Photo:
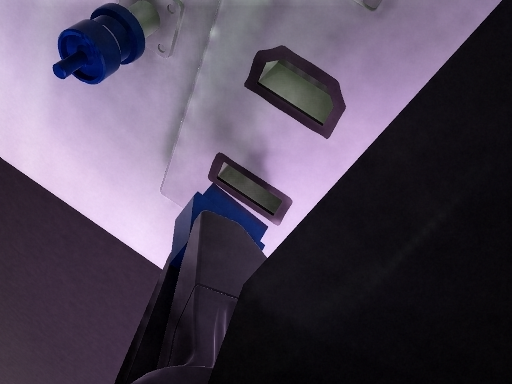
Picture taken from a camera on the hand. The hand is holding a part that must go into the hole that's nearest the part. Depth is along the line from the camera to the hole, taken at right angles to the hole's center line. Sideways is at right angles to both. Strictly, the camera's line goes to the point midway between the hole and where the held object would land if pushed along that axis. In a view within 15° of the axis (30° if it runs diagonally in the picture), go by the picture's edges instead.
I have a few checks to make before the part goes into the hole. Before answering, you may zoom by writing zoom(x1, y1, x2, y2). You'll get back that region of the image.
zoom(160, 130, 310, 280)
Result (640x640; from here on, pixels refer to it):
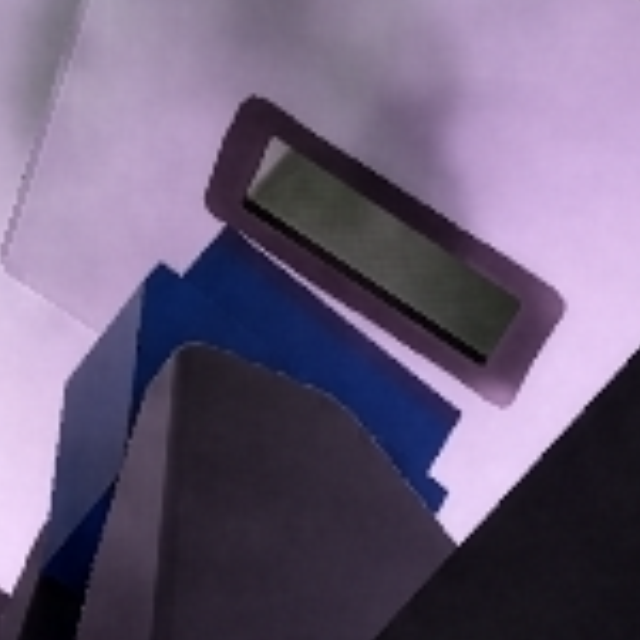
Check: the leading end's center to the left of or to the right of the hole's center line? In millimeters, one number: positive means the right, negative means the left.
1.0
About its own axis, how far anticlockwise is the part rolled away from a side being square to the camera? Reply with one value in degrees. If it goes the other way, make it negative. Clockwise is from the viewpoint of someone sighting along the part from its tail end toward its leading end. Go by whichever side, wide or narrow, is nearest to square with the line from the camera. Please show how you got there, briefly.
Across its leading end, its midline runs from [199, 258] to [433, 446]
Square to the camera, that would run from [195, 264] to [438, 440]
So it's rolled about 3° clockwise
=> -3
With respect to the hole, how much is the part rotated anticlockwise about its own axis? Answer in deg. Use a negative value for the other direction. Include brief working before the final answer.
Across its leading end, its midline runs from [199, 258] to [433, 446]
Matched to the hole, that would run from [189, 275] to [445, 430]
So it's rolled about 9° clockwise
=> -9
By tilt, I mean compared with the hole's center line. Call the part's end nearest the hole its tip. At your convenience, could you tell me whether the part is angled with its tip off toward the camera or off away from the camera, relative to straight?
Away
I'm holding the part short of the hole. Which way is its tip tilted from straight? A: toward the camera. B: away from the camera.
B
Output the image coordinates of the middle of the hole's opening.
[378, 252]
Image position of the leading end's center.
[316, 352]
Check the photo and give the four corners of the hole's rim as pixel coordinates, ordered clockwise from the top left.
[269, 132], [524, 302], [484, 369], [238, 205]
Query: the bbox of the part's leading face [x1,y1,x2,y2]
[172, 223, 463, 478]
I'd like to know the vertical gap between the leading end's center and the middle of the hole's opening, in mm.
9.5
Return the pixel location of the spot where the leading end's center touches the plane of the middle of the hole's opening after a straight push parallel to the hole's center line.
[388, 263]
